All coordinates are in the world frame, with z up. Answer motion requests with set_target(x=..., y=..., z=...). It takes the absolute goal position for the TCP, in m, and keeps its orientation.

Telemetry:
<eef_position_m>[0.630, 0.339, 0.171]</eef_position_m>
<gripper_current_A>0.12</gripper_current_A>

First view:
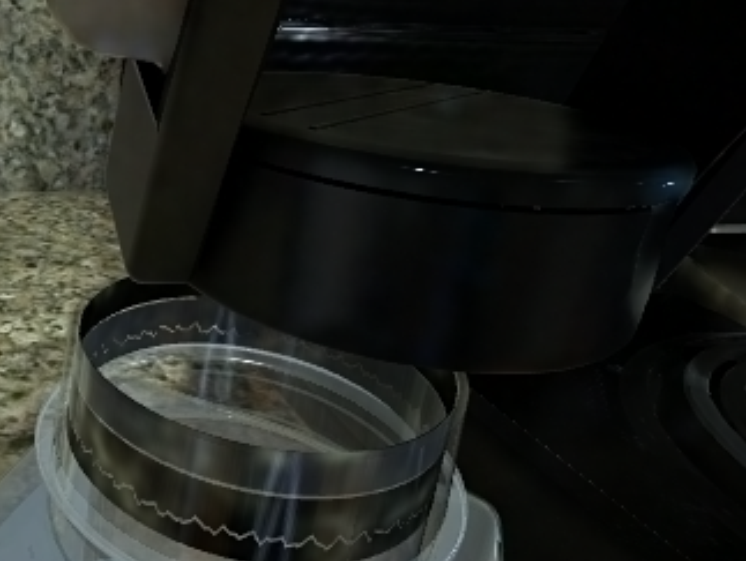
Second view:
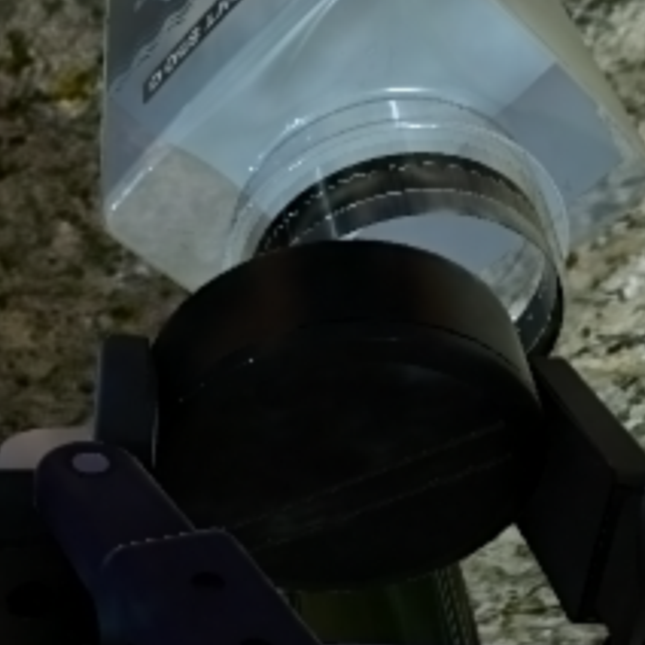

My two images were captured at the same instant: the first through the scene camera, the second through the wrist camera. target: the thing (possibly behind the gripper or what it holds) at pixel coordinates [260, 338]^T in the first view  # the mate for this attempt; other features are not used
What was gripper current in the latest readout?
0.12 A
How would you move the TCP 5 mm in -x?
set_target(x=0.625, y=0.339, z=0.171)
